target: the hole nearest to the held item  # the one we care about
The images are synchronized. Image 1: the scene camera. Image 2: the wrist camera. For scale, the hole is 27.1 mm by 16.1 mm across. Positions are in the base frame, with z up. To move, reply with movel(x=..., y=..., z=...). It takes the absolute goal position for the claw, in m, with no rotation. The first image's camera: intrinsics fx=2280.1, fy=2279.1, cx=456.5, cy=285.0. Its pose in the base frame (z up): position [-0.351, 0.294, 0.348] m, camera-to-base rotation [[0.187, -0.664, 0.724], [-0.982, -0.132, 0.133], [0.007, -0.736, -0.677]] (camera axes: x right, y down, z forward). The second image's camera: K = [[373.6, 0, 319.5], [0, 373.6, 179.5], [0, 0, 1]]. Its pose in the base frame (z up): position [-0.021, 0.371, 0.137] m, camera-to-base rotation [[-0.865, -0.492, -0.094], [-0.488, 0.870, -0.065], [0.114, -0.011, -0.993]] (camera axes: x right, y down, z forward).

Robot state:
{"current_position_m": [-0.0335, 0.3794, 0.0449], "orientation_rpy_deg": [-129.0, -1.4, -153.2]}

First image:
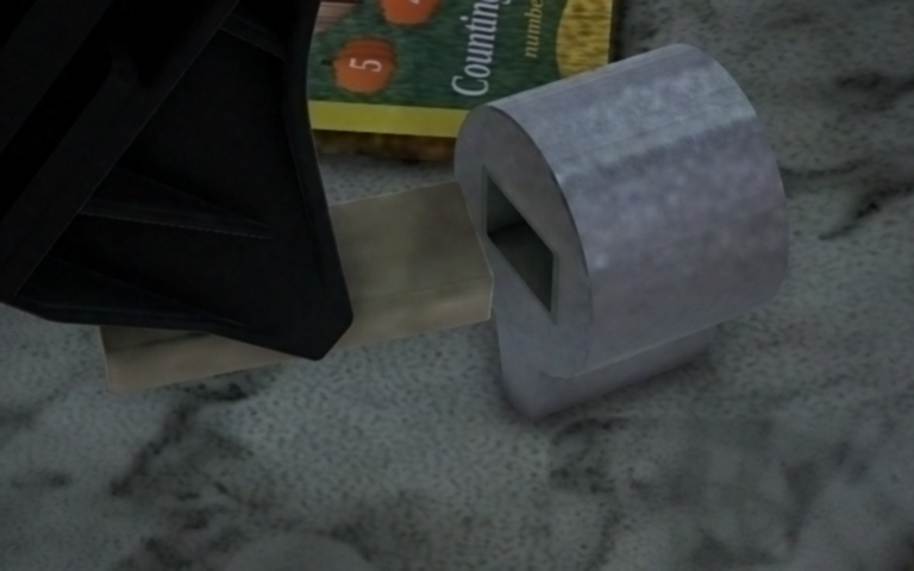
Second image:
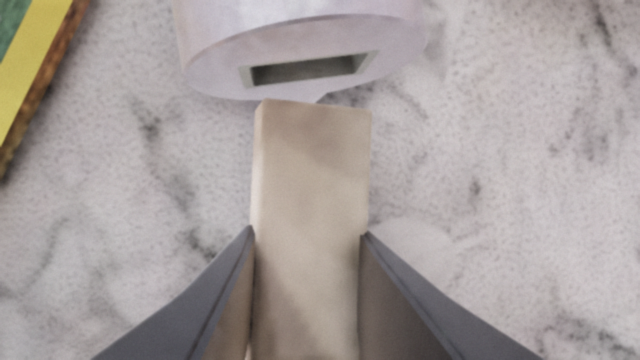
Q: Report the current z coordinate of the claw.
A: 0.0449
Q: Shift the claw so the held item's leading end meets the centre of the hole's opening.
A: movel(x=-0.0279, y=0.3715, z=0.0429)
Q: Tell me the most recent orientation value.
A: [-129.0, -1.4, -153.2]
